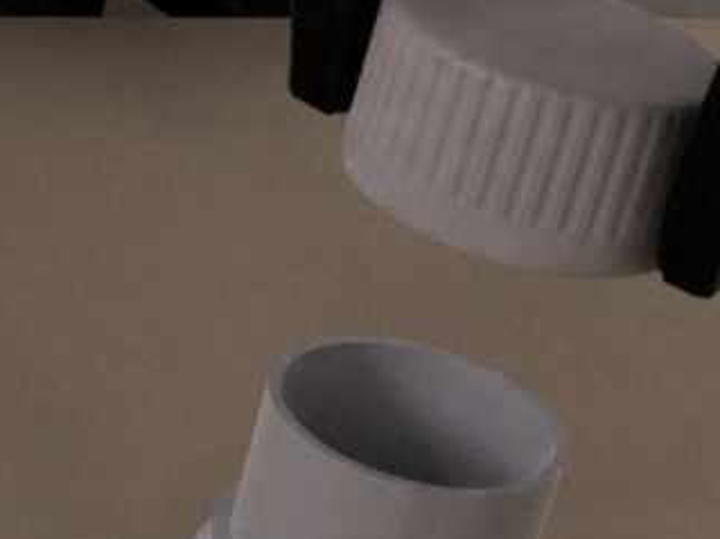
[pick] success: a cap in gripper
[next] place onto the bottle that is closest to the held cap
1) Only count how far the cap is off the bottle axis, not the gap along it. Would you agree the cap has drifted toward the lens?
No
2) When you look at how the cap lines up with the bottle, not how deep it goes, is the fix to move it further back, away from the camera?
No
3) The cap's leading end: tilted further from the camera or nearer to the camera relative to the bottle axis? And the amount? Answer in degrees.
further, 0.4°
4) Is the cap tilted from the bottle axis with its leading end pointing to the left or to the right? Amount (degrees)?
0.0°
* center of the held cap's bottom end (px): [514, 195]
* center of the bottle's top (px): [420, 411]
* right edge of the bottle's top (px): [568, 454]
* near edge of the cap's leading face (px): [494, 263]
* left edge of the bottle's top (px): [270, 369]
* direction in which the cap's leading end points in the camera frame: [-0.30, 0.90, 0.33]
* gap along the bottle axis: 23 mm
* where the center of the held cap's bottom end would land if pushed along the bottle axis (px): [455, 388]
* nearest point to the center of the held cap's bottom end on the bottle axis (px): [479, 212]
